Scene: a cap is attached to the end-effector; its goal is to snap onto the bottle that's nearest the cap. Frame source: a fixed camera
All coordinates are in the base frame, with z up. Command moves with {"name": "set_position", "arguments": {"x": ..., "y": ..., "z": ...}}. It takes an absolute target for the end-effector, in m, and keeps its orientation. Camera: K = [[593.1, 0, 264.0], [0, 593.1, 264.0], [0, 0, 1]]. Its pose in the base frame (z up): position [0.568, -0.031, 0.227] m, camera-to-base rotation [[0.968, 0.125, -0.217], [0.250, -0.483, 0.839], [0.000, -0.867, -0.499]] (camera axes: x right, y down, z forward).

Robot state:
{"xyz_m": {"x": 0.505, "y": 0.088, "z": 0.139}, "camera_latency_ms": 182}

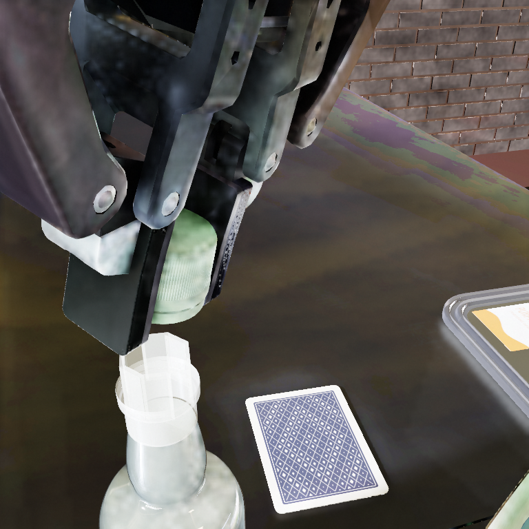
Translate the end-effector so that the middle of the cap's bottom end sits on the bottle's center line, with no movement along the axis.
{"name": "set_position", "arguments": {"x": 0.502, "y": 0.090, "z": 0.139}}
